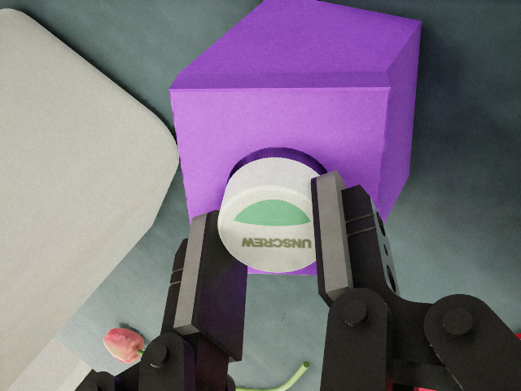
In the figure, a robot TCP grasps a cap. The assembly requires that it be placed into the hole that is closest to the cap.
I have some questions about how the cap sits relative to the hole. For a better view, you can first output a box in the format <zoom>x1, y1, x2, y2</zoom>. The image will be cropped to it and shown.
<zoom>190, 110, 370, 290</zoom>
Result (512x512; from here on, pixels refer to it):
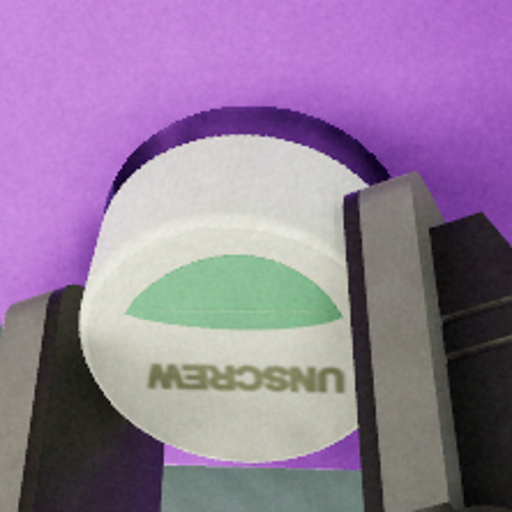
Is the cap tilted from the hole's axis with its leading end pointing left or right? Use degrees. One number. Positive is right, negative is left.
1
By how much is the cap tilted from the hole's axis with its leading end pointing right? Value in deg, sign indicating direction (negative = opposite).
1
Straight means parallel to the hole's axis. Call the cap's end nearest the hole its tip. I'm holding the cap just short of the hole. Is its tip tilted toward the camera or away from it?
Toward the camera.
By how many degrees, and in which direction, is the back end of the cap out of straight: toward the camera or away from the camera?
2°, away from the camera
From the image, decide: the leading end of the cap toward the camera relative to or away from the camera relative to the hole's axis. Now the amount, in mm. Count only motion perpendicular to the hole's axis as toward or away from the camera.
away, 0.1 mm
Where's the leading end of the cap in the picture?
(249, 263)
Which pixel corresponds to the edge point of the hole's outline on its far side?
(242, 360)
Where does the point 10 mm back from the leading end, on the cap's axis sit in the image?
(240, 325)
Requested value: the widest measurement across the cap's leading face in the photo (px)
305 px
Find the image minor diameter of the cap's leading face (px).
242 px
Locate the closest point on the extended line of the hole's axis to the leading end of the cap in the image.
(252, 262)
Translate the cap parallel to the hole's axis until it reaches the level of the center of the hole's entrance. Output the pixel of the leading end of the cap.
(251, 242)
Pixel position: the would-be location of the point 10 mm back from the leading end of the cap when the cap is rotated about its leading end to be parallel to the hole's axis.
(243, 322)
